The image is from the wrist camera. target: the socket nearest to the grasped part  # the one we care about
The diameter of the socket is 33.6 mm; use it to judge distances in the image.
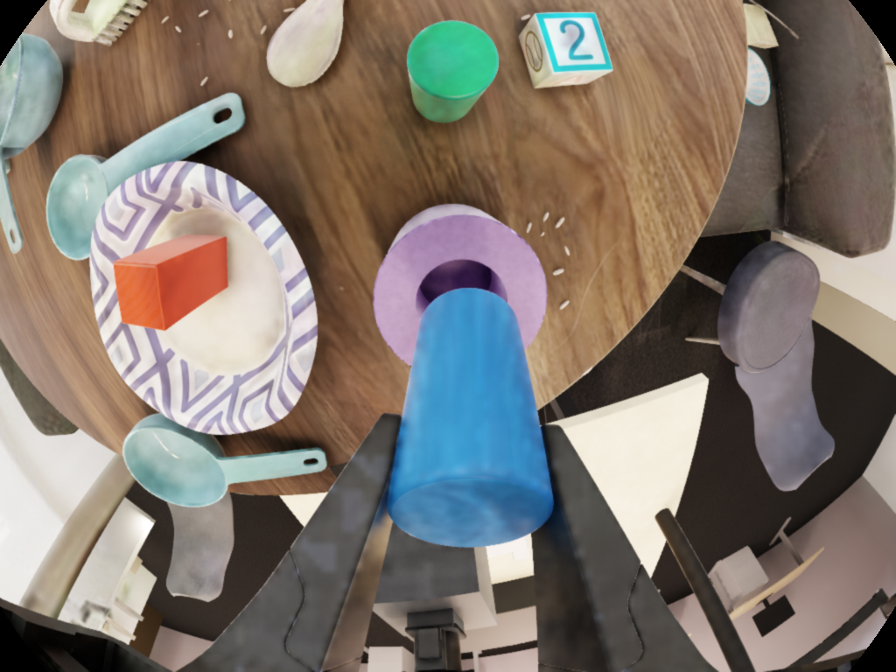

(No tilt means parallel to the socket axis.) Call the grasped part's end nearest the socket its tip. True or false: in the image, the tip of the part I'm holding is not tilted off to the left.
True
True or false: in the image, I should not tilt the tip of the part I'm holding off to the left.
False
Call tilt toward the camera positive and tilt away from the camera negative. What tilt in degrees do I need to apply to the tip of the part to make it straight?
-8°
